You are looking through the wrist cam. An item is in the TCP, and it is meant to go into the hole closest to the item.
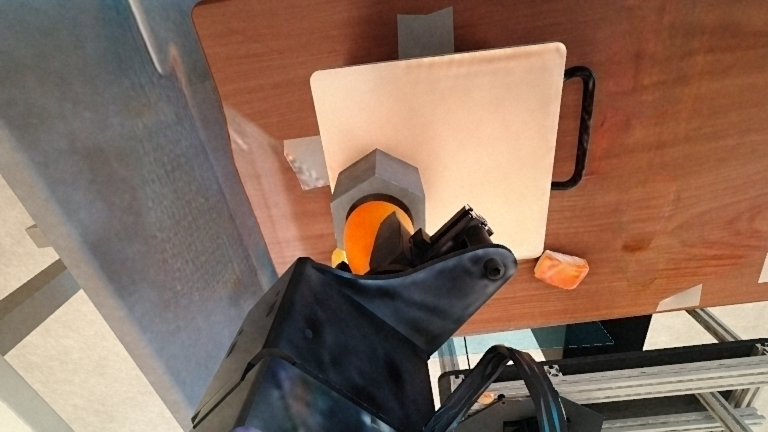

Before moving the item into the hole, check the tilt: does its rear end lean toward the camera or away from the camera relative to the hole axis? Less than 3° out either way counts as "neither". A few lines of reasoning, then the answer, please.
If it were straight, the item would be seen about 31° from end-on
It's seen about 24° from end-on
Its rear end leans 31 - 24 = 7° toward the camera, so its leading end points away from the camera
So: toward
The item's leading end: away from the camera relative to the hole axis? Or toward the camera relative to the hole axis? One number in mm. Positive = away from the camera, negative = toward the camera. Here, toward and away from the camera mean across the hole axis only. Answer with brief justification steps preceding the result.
Leading end at [379, 232], hole at [379, 223]
Gap along the axis ≈ 6.6 mm
Pushed straight in, it lands at [379, 226]
Its miss has a component of 2.4 px away from the camera
Scale that way ≈ 1.57 px/mm
Offset = 2.4 / 1.57 = 1.5 mm
So: 1.5
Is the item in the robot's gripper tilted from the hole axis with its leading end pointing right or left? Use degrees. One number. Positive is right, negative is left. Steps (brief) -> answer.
Leading end at [379, 232]
10 mm back along its center line: [378, 240]
If it were straight, that would be at [379, 242]
The difference has a component of 0.3 px left
At about 1.96 px/mm, that's 0.3 / 1.96 = 0.2 mm
Its rear end leans asin(0.2 / 10) = 1° that way, so its leading end points right
So: 1
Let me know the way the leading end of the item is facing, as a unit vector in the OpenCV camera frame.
[0.01, -0.36, 0.93]
